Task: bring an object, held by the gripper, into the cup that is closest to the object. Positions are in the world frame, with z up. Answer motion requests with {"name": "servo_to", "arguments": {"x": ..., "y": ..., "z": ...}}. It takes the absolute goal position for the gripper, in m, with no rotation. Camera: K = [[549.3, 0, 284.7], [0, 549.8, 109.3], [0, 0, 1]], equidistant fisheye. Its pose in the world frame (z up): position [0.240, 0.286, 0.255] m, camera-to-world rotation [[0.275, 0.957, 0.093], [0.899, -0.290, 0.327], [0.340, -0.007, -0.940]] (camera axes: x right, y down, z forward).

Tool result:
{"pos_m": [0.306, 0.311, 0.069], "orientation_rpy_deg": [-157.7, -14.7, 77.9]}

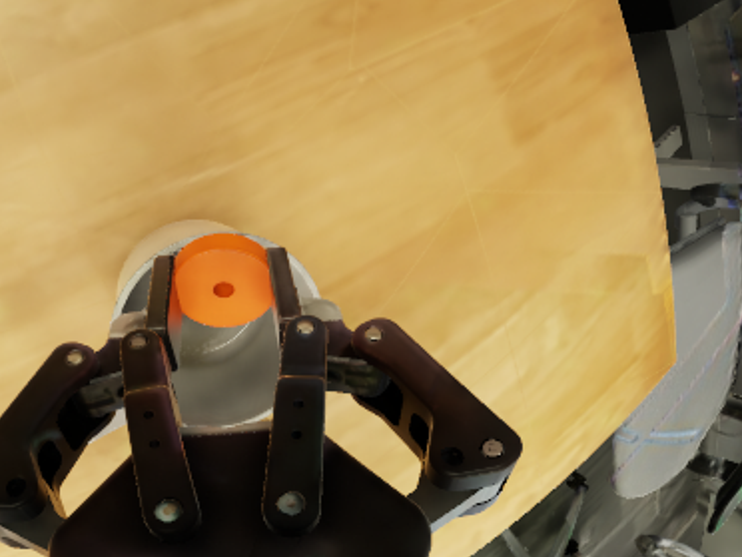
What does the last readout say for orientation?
[-157.7, -14.7, 77.9]
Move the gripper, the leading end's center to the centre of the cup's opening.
{"name": "servo_to", "arguments": {"x": 0.335, "y": 0.303, "z": 0.060}}
